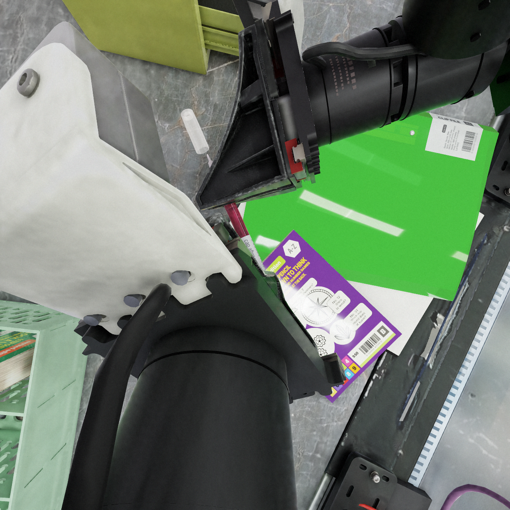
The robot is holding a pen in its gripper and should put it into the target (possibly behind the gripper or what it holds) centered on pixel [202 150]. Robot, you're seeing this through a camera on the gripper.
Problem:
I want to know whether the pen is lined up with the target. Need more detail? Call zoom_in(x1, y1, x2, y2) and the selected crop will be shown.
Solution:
zoom_in(150, 90, 250, 190)
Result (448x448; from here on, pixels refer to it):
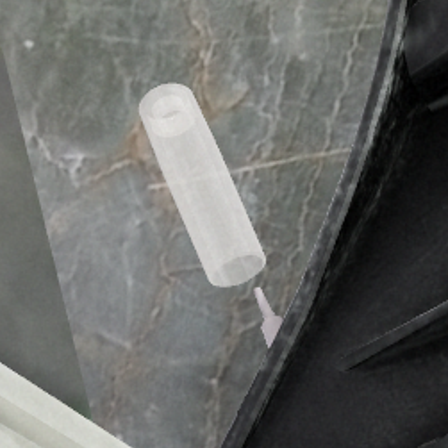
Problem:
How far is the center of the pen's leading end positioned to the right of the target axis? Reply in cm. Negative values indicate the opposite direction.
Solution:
0.19
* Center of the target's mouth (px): x=238, y=270
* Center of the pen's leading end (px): x=257, y=289
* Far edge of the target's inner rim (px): x=243, y=282
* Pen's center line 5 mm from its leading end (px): x=267, y=313
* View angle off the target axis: 64.6°
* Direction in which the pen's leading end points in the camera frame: [-0.41, -0.91, 0.02]
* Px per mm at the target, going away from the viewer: 2.6
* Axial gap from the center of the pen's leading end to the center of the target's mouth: 0.41 cm
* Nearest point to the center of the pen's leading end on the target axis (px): x=246, y=291
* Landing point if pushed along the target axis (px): x=248, y=269
